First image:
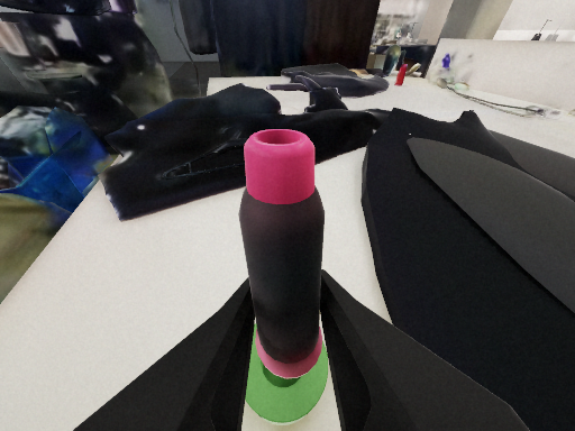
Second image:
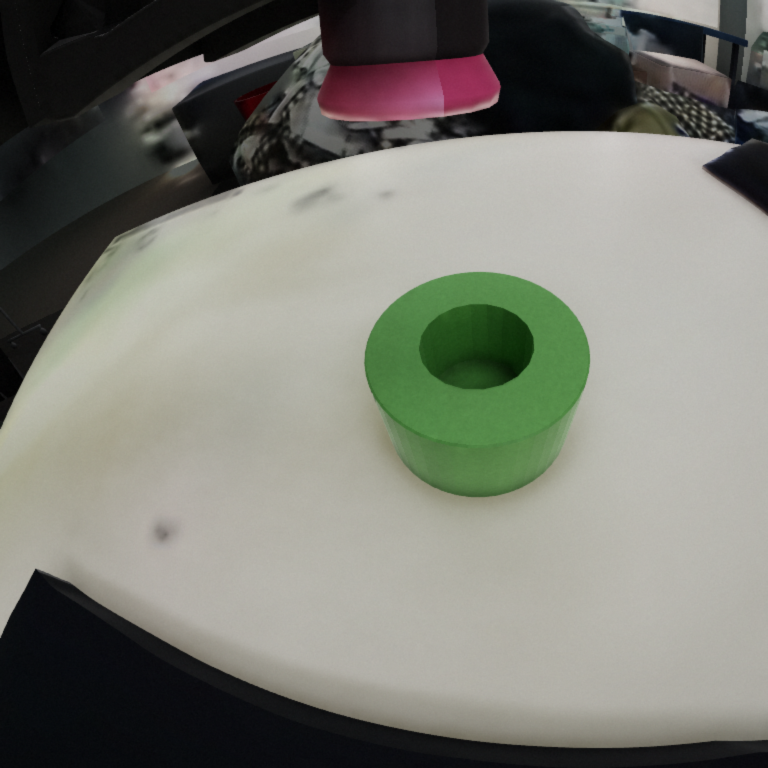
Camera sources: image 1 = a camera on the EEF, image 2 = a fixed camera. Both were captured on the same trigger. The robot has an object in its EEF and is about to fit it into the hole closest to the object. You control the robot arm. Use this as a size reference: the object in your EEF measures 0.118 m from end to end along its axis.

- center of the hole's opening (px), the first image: (282, 358)
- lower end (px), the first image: (288, 337)
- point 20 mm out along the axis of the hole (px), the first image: (282, 351)
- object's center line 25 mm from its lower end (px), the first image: (288, 317)
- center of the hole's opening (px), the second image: (476, 342)
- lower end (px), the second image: (409, 98)
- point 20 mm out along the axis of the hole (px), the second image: (474, 303)
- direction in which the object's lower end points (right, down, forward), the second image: [0.12, 0.59, 0.80]
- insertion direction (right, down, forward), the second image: [0.20, 0.58, 0.79]
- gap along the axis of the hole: 88.9 mm
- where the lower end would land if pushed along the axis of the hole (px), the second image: (449, 348)
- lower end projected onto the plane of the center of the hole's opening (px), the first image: (286, 370)
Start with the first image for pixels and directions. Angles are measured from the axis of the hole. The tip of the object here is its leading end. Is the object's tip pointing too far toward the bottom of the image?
Yes
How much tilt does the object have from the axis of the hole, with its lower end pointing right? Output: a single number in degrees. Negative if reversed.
+2
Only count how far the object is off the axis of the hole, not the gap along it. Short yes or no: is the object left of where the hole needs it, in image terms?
No
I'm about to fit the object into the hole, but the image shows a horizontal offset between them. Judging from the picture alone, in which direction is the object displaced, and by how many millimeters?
Right, 3.6 mm.
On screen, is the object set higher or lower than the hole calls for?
lower
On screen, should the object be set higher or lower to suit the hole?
higher
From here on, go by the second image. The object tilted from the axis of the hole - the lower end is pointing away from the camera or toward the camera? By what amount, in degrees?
toward, 1°
